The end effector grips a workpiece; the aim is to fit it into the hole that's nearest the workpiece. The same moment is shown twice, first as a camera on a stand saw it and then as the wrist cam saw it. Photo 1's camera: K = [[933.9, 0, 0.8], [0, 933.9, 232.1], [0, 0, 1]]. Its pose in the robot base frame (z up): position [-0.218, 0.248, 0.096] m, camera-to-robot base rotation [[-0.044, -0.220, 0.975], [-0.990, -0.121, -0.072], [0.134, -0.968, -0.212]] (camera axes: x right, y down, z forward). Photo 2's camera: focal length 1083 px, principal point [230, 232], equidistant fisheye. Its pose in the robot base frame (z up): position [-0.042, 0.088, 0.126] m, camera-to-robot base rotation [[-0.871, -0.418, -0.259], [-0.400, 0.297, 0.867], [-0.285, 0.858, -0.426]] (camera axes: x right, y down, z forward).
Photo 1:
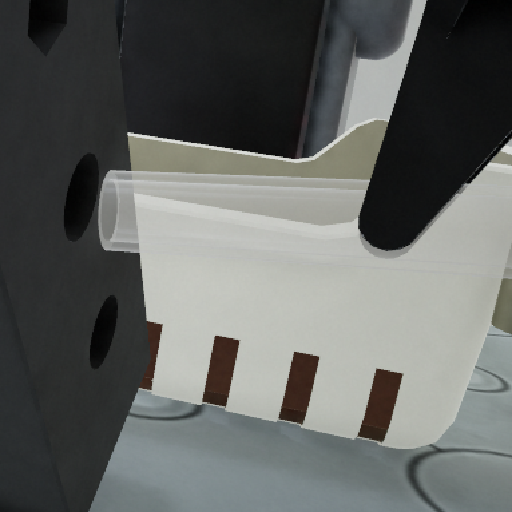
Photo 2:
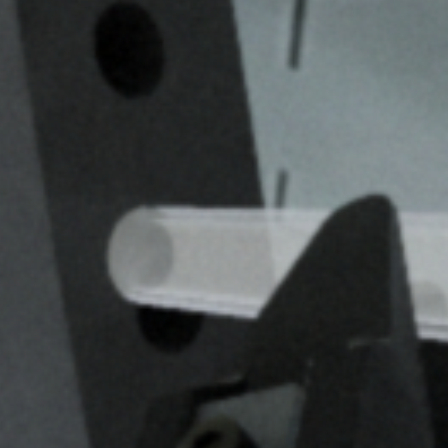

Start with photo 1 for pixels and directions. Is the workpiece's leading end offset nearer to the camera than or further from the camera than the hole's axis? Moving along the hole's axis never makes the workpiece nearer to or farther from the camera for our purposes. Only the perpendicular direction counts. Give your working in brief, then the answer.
Photo 1: leading end at [109, 210], hole at [81, 197]
Photo 2: leading end at [146, 255], hole at [171, 304]
Let g be the gap along the axis, d the offset away from photo 1's camera, and s the offset downward in photo 1
s ≈ 1.1 mm
In photo 1 it looks 4.7 mm out along the axis: 0.95 g + 0.33 d = 4.7
In photo 2 it looks -3.2 mm out along the axis: 0.73 g - 0.53 d + 0.43 s = -3.2
Solving: g = 1.7 mm, d = 9.3 mm
Answer: Further

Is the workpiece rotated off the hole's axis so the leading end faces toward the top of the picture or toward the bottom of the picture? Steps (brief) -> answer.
Leading end at [109, 210]
50 mm back along its center line: [451, 229]
If it were straight, that would be at [444, 282]
The difference has a component of 53.9 px toward the top of the picture
At about 7.12 px/mm, that's 53.9 / 7.12 = 7.6 mm
Its tail end leans asin(7.6 / 50) = 9° that way, so its leading end points toward the bottom of the picture
Answer: Down

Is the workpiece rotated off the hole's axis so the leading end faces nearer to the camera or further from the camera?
Nearer

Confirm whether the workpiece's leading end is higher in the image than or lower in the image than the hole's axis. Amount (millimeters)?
1.1 mm lower

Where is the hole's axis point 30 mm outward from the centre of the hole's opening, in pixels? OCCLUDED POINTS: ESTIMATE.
[280, 239]

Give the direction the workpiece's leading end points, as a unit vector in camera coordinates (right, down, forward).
[-0.93, -0.06, 0.37]

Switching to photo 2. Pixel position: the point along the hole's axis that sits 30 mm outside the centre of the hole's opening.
[348, 299]

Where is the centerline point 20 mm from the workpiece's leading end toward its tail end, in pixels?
[248, 262]

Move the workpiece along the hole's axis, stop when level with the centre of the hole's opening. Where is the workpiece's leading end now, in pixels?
[136, 255]

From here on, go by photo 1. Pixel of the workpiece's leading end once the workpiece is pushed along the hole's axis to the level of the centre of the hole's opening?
[98, 208]
